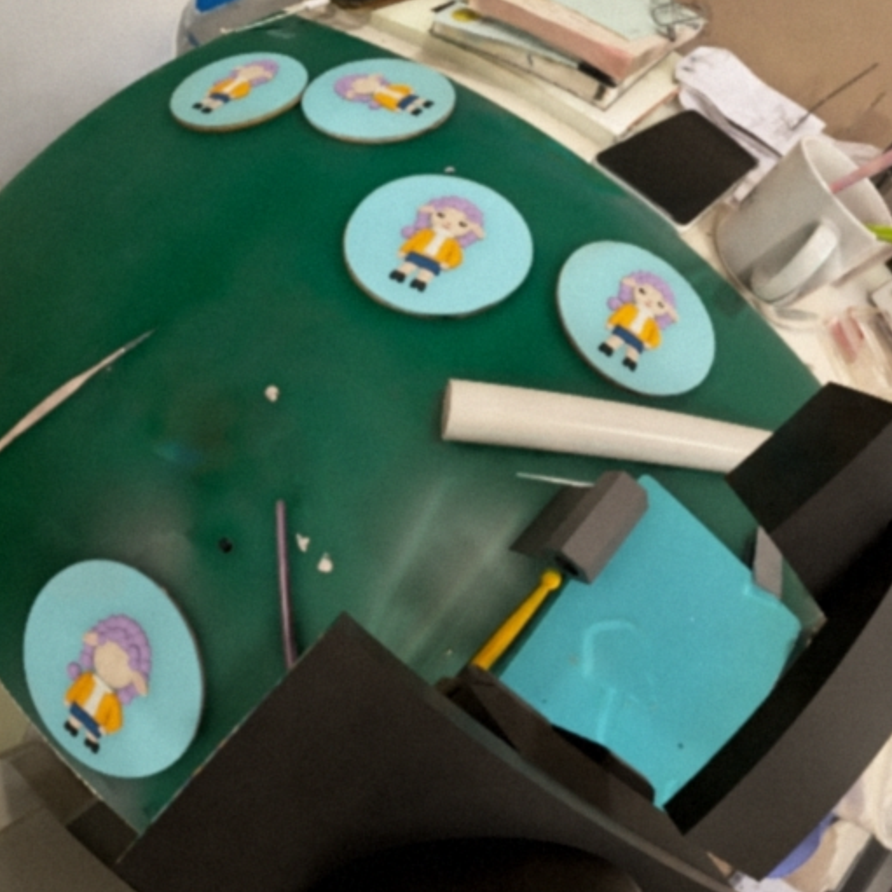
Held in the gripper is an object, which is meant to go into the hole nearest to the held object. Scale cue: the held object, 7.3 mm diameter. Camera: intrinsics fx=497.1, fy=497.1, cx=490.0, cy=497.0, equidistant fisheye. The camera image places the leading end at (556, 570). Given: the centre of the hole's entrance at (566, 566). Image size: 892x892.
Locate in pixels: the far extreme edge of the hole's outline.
(563, 569)

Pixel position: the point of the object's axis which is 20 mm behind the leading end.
(520, 615)

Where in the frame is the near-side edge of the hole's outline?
(569, 562)

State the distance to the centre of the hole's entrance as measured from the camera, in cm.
17.8 cm

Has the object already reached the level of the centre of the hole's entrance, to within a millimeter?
no

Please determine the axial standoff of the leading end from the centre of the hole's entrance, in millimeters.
5 mm

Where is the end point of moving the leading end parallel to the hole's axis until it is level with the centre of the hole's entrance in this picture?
(565, 560)

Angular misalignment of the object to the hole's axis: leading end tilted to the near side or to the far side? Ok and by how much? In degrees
near side, 1.0 deg

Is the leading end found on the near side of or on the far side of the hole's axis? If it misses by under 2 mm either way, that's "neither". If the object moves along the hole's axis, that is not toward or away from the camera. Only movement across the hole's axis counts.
near side

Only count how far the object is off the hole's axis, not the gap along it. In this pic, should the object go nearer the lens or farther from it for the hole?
Farther
